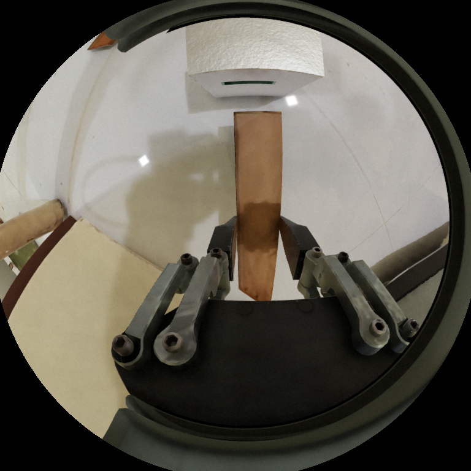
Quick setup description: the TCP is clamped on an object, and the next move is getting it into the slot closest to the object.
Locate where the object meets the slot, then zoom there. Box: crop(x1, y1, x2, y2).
crop(120, 40, 400, 320)
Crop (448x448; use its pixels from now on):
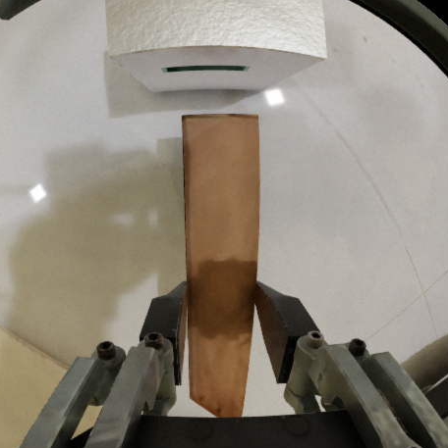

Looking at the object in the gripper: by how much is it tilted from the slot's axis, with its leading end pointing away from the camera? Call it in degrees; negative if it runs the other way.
14

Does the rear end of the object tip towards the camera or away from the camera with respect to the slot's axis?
Towards

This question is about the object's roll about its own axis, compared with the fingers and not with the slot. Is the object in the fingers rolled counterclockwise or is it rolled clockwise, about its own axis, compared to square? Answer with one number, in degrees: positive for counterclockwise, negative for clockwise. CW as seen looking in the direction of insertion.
-2

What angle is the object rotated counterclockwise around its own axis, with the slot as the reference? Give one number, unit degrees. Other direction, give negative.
-2
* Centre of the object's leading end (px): x=219, y=115
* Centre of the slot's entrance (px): x=205, y=67
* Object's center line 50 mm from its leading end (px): x=222, y=218
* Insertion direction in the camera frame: [-0.06, -0.79, -0.62]
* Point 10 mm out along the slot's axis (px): x=206, y=87
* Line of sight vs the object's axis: 72 deg
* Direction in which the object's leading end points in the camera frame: [-0.03, -0.91, -0.41]
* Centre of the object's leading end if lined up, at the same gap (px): x=208, y=115
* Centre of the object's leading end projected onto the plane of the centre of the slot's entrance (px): x=217, y=67
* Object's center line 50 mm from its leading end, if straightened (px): x=221, y=214
